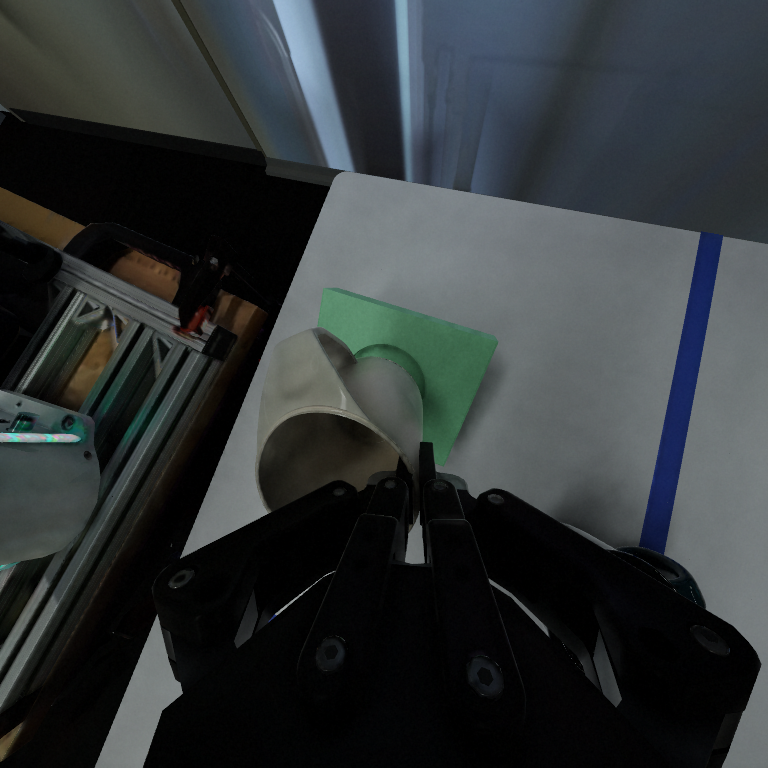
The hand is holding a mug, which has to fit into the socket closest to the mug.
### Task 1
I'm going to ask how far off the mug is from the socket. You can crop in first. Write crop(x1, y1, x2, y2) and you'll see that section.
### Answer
crop(280, 340, 500, 560)
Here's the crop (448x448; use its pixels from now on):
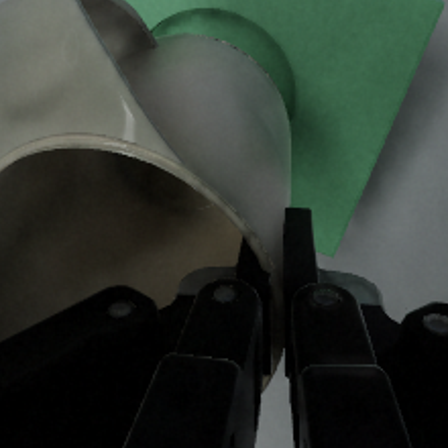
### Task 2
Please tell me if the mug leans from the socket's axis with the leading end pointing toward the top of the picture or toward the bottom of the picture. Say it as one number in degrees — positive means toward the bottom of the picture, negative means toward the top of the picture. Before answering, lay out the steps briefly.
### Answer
Leading end at [190, 126]
50 mm back along its center line: [160, 189]
If it were straight, that would be at [144, 189]
The difference has a component of 1.7 px toward the top of the picture
At about 2.82 px/mm, that's 1.7 / 2.82 = 0.6 mm
Its rear end leans asin(0.6 / 50) = 1° that way, so its leading end points toward the bottom of the picture
Answer: 1
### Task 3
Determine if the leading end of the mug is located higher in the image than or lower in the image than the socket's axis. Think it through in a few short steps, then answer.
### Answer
Leading end at [190, 126], socket at [210, 91]
Gap along the axis ≈ 54.7 mm
Pushed straight in, it lands at [223, 82]
Its miss has a component of 10.6 px toward the top of the picture
Scale that way ≈ 1.93 px/mm
Offset = 10.6 / 1.93 = 5.5 mm
Answer: Higher
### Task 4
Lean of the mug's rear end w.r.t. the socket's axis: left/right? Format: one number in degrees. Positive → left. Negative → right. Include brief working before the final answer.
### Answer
Leading end at [190, 126]
50 mm back along its center line: [160, 189]
If it were straight, that would be at [144, 189]
The difference has a component of 15.9 px right
At about 3.05 px/mm, that's 15.9 / 3.05 = 5.2 mm
Its rear end leans asin(5.2 / 50) = 6° that way, so its leading end points left
Answer: -6
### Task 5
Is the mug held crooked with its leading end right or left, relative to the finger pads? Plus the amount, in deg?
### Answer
1 deg right
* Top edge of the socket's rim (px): [210, 7]
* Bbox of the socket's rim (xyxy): [132, 8, 295, 168]
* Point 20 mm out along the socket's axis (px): [199, 106]
